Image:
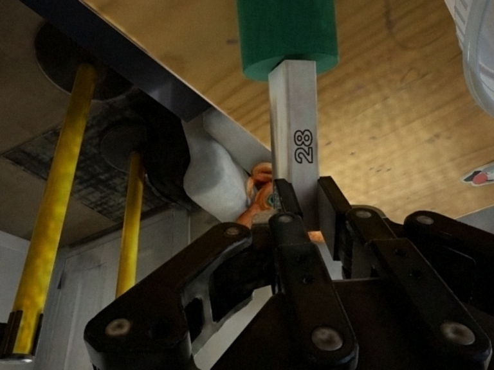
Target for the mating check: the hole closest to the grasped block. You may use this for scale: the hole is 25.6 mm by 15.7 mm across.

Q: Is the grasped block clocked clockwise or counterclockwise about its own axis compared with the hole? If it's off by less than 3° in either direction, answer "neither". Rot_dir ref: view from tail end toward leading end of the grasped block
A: Clockwise
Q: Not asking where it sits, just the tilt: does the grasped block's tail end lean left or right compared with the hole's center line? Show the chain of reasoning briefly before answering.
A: Leading end at (290, 67)
50 mm back along its center line: (294, 175)
If it were straight, that would be at (299, 174)
The difference has a component of 5.5 px left
At about 2.16 px/mm, that's 5.5 / 2.16 = 2.5 mm
Its tail end leans asin(2.5 / 50) = 3° that way, so its leading end points right
Final answer: Left
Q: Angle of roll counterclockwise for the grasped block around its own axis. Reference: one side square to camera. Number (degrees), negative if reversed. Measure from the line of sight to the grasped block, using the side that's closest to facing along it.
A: -21
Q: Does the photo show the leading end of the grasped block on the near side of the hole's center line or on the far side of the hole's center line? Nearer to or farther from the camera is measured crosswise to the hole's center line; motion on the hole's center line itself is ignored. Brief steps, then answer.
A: Leading end at (290, 67), hole at (290, 69)
Gap along the axis ≈ 1.8 mm
Pushed straight in, it lands at (290, 63)
Its miss has a component of 5.6 px to the near side
Scale that way ≈ 0.59 px/mm
Offset = 5.6 / 0.59 = 9.5 mm
Final answer: Near side
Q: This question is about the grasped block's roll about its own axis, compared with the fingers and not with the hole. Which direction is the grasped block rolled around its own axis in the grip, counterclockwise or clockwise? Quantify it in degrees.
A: Clockwise, 12°
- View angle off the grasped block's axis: 75°
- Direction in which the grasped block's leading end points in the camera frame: [-0.04, -1.00, -0.04]
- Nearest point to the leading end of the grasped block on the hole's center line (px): (290, 72)
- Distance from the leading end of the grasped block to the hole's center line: 9.6 mm
